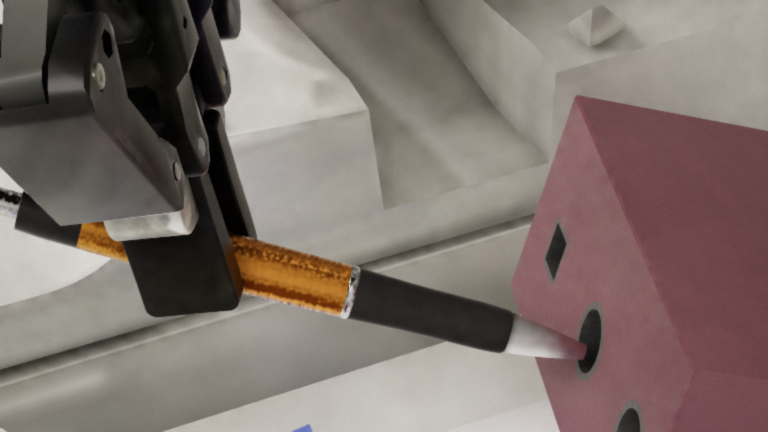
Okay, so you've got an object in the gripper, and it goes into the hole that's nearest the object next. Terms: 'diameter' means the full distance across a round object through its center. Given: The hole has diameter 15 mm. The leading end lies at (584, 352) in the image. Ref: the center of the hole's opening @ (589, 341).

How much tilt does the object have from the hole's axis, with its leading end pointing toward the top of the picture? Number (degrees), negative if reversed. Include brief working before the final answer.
Leading end at (584, 352)
50 mm back along its center line: (372, 297)
If it were straight, that would be at (373, 318)
The difference has a component of 20.4 px toward the top of the picture
At about 4.48 px/mm, that's 20.4 / 4.48 = 4.6 mm
Its tail end leans asin(4.6 / 50) = 5° that way, so its leading end points toward the bottom of the picture
=> -5
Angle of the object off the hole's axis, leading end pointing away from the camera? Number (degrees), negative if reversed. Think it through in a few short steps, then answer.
If it were straight, the object would be seen about 71° from end-on
It's seen about 80° from end-on
Its tail end leans 80 - 71 = 9° further from the camera, so its leading end points nearer to the camera
=> -9
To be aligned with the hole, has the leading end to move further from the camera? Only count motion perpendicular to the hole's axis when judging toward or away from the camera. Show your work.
Leading end at (584, 352), hole at (589, 341)
Gap along the axis ≈ 3.8 mm
Pushed straight in, it lands at (600, 355)
Its miss has a component of 13.1 px nearer to the camera
Scale that way ≈ 1.46 px/mm
Offset = 13.1 / 1.46 = 9.0 mm
=> yes
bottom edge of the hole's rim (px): (584, 373)
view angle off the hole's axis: 71°
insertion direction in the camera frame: [0.96, 0.16, 0.25]
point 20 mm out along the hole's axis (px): (507, 327)
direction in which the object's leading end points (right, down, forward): [0.96, 0.25, 0.09]
